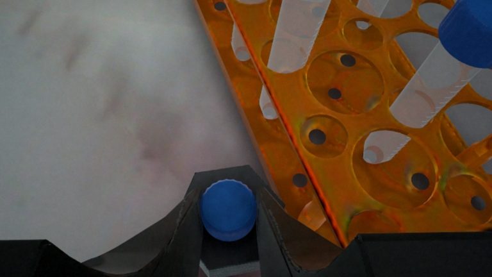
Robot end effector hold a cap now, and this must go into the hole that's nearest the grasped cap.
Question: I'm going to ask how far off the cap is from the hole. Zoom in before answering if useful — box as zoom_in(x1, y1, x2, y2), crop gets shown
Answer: zoom_in(170, 160, 280, 270)
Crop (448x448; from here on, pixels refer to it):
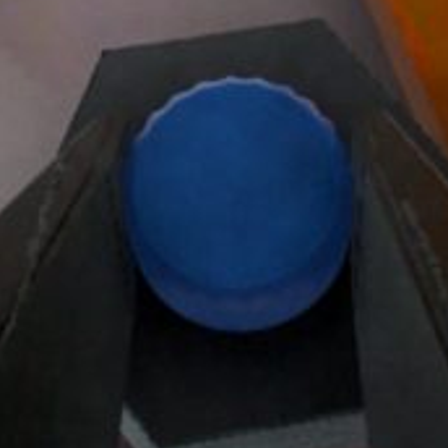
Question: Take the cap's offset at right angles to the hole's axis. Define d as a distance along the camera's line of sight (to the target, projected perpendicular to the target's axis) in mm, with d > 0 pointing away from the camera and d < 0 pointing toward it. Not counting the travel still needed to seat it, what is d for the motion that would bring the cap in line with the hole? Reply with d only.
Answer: 1
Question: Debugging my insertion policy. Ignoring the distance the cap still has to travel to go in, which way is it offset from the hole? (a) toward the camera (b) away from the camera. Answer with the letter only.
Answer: a
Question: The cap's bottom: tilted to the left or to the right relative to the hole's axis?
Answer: Right
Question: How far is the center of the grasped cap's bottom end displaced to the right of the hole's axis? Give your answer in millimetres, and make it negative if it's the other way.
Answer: 0
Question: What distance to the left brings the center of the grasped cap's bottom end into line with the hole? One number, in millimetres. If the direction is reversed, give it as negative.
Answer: 0
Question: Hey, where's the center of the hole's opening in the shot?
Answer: [245, 217]
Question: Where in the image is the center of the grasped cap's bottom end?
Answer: [241, 218]
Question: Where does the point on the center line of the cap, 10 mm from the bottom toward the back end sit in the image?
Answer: [237, 190]
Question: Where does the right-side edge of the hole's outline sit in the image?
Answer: [357, 228]
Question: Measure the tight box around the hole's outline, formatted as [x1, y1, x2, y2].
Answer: [132, 110, 357, 332]
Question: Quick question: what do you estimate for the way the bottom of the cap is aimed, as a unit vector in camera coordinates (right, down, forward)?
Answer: [-0.01, 0.43, 0.90]
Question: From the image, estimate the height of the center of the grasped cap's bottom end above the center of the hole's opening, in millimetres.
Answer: 3 mm
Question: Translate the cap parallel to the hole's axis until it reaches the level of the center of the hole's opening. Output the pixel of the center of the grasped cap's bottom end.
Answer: [240, 225]
